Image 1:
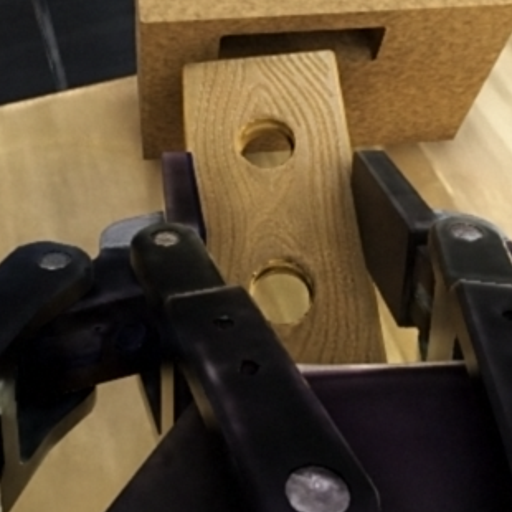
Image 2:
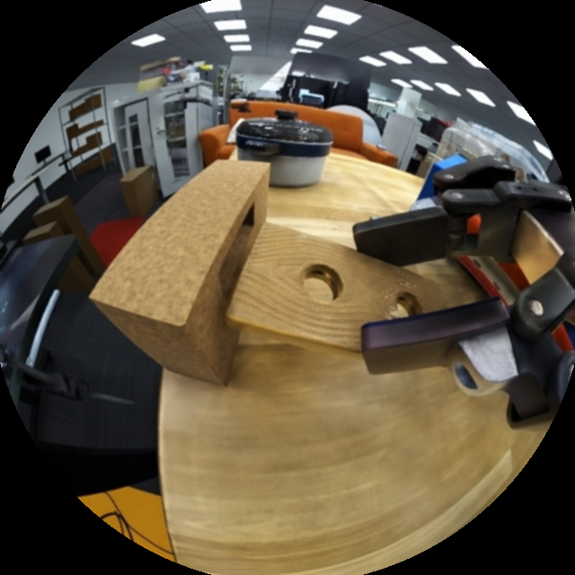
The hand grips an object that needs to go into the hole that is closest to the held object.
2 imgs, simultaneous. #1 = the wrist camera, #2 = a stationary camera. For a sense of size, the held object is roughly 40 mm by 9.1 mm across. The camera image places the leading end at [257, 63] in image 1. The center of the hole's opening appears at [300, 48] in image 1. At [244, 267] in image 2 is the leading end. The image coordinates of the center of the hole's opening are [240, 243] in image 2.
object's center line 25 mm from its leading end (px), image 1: [265, 146]

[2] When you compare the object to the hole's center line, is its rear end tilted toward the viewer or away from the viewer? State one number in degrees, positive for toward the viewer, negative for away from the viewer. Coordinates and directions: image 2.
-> -1
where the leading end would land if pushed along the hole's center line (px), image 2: [230, 265]
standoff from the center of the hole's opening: 5.0 mm

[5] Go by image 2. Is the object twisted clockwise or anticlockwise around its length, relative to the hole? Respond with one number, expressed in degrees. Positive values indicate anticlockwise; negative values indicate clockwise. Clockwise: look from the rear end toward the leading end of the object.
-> 9
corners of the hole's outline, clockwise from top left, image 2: [254, 199], [253, 225], [224, 301], [218, 273]

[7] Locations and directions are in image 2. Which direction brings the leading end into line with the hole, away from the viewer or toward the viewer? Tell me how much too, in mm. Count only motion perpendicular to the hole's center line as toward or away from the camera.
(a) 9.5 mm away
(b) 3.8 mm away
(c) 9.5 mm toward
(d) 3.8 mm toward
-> a

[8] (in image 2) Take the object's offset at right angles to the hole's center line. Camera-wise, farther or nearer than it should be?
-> Nearer
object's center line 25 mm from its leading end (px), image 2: [315, 287]
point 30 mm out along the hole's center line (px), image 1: [324, 139]

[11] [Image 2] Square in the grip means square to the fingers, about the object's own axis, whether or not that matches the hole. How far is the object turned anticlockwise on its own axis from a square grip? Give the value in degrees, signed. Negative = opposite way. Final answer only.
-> 9
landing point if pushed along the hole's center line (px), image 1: [254, 50]
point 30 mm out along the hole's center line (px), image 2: [317, 255]

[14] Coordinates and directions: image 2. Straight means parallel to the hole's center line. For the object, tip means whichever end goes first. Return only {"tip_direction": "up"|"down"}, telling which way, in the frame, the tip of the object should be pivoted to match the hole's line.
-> {"tip_direction": "down"}

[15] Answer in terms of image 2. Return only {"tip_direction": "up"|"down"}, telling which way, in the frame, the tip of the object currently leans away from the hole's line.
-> {"tip_direction": "up"}
